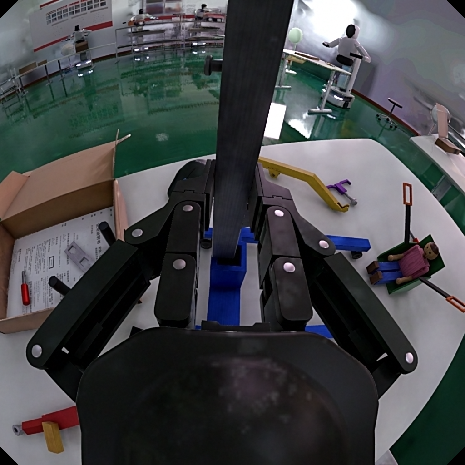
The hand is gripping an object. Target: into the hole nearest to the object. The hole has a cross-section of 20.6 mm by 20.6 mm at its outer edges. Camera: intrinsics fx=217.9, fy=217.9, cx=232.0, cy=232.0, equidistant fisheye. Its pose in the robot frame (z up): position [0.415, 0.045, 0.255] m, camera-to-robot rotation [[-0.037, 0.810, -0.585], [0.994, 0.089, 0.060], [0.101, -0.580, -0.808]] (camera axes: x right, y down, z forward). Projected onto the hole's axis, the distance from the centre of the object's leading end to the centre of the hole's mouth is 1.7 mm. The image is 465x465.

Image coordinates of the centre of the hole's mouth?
(229, 254)
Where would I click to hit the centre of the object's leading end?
(223, 248)
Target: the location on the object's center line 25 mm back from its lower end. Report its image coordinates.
(225, 234)
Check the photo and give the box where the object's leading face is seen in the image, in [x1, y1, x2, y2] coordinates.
[211, 238, 234, 259]
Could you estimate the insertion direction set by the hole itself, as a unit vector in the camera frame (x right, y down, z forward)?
[-0.10, 0.58, 0.81]
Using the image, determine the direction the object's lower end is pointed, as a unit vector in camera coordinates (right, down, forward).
[-0.10, 0.52, 0.85]
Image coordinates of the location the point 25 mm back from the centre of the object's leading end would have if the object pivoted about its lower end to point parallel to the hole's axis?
(225, 232)
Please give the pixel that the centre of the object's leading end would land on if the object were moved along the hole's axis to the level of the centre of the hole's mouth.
(223, 249)
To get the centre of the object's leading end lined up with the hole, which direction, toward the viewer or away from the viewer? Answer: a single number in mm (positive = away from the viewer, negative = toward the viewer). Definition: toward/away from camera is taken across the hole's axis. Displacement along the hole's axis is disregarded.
-4.5
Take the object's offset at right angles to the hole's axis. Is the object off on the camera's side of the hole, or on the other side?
the other side
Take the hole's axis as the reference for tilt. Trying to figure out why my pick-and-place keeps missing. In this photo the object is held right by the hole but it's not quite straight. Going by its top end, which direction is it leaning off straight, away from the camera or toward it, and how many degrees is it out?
Toward the camera, 4.3°
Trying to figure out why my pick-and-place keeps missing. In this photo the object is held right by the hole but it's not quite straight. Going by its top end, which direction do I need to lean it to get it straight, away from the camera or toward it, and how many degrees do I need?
Away from the camera, 4.3°
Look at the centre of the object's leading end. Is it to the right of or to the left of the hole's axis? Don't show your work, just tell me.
Left
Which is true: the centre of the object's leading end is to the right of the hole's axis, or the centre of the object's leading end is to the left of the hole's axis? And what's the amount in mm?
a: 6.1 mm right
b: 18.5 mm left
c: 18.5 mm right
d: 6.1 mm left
d
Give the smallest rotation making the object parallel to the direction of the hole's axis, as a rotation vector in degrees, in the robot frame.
[0, -4, 0]
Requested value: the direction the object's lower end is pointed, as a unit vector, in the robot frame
[-0.08, 0.00, -1.00]
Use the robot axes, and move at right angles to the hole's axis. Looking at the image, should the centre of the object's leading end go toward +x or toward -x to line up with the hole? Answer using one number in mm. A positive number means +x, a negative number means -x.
5.0
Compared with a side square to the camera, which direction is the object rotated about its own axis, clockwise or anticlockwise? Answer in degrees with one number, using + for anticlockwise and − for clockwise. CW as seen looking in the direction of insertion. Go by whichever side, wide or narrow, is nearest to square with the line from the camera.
4.1
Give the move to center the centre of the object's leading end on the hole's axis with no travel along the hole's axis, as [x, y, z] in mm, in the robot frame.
[5.0, 5.7, 0.0]
